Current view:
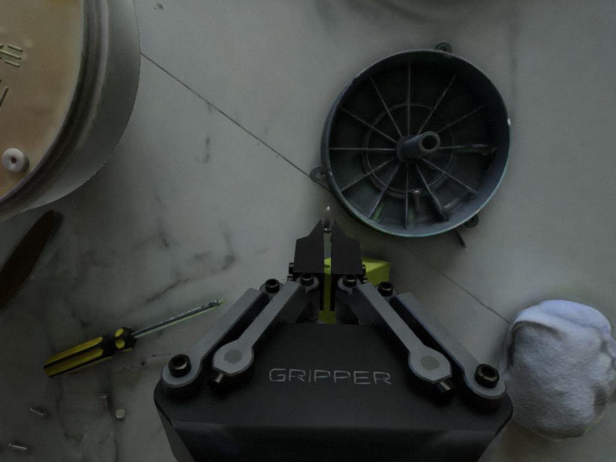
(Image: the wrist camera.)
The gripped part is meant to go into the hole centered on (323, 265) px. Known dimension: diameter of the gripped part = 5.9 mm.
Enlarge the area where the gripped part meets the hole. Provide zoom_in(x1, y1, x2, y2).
zoom_in(280, 170, 380, 270)
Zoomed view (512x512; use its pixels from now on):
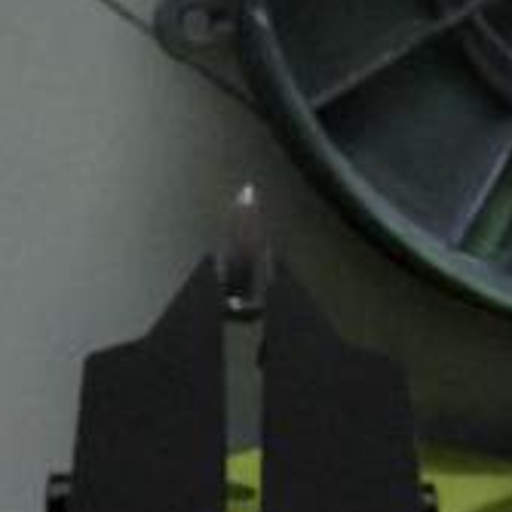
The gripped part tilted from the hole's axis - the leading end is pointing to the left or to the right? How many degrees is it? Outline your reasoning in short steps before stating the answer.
Leading end at (234, 322)
10 mm back along its center line: (244, 230)
If it were straight, that would be at (240, 230)
The difference has a component of 3.5 px to the right
At about 9.25 px/mm, that's 3.5 / 9.25 = 0.4 mm
Its tail end leans asin(0.4 / 10) = 2° that way, so its leading end points to the left
Answer: Left, 2°
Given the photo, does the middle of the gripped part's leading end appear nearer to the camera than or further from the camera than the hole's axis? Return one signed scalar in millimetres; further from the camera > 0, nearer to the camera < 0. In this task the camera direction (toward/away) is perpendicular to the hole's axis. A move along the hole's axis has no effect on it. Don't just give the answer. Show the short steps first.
Leading end at (234, 322), hole at (220, 490)
Gap along the axis ≈ 21.0 mm
Pushed straight in, it lands at (220, 509)
Its miss has a component of 18.8 px nearer to the camera
Scale that way ≈ 2.33 px/mm
Offset = 18.8 / 2.33 = 8.1 mm
Answer: -8.1
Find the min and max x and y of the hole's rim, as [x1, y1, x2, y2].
[184, 480, 256, 500]
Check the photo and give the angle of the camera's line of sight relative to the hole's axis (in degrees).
75°
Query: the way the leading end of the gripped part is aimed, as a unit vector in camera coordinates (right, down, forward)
[-0.10, 0.99, 0.14]
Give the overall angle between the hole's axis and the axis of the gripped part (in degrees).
3°
